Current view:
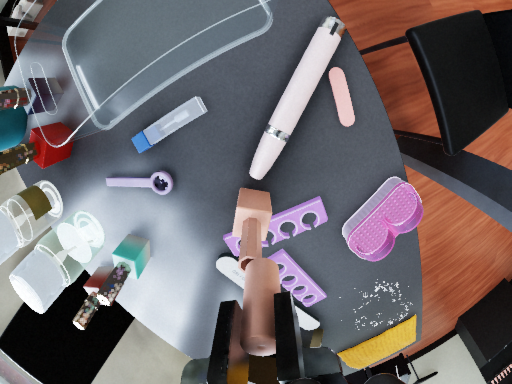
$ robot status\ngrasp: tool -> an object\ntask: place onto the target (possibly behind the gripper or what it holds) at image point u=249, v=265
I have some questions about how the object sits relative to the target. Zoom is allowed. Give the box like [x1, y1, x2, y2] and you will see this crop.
[190, 250, 320, 380]
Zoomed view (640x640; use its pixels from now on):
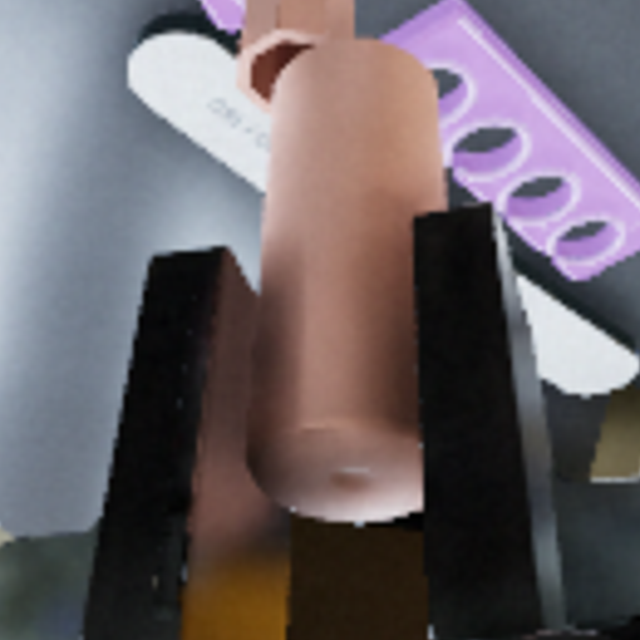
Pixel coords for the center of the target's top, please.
[294, 76]
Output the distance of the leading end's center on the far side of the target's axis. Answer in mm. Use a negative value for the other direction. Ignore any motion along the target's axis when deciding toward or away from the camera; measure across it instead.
0.1
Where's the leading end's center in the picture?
[355, 101]
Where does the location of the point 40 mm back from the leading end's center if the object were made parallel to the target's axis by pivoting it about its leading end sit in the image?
[364, 414]
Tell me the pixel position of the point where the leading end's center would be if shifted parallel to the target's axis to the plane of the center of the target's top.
[355, 77]
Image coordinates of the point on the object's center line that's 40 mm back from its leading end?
[354, 408]
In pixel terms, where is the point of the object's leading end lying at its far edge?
[354, 160]
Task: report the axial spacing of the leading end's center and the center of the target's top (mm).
4.2 mm
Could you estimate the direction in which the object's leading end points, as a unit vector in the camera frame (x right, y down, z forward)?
[0.02, -0.36, 0.93]
